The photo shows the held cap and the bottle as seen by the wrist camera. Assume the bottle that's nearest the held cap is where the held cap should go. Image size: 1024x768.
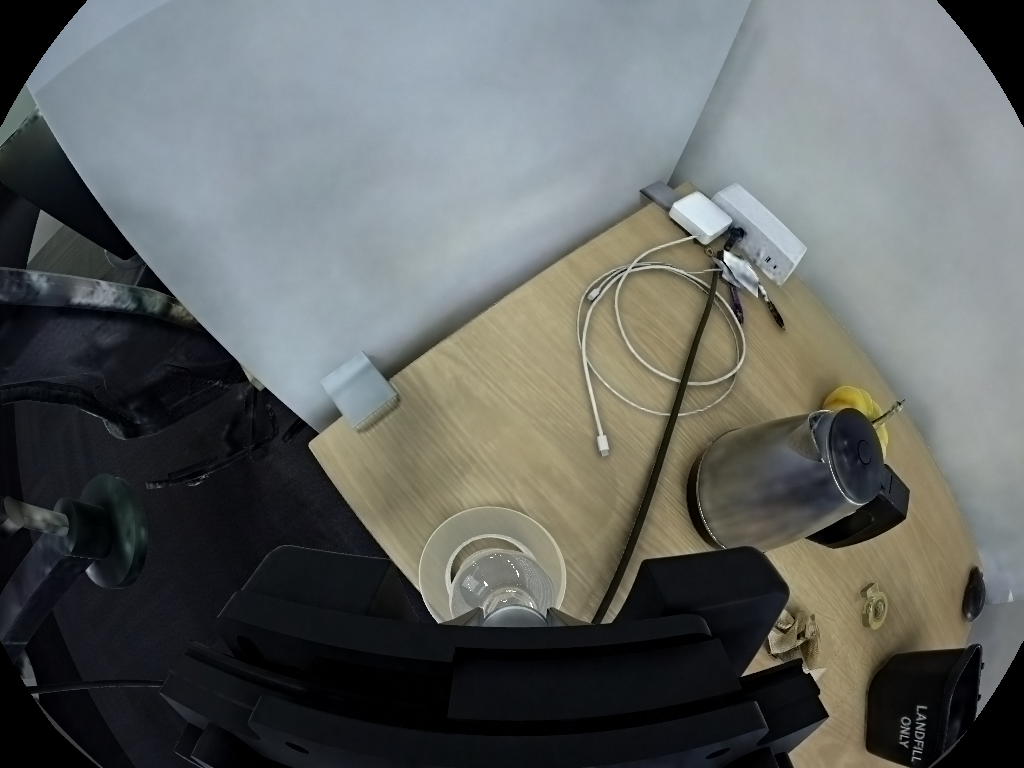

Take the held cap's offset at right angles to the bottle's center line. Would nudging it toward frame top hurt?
No

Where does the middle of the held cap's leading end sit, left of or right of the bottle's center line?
Left

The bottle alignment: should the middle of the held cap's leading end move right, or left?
Right
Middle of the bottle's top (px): [511, 615]
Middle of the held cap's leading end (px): [515, 638]
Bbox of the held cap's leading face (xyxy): [477, 603, 552, 672]
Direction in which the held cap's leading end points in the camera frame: [0.01, 0.48, 0.88]
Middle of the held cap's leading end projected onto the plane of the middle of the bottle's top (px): [507, 622]
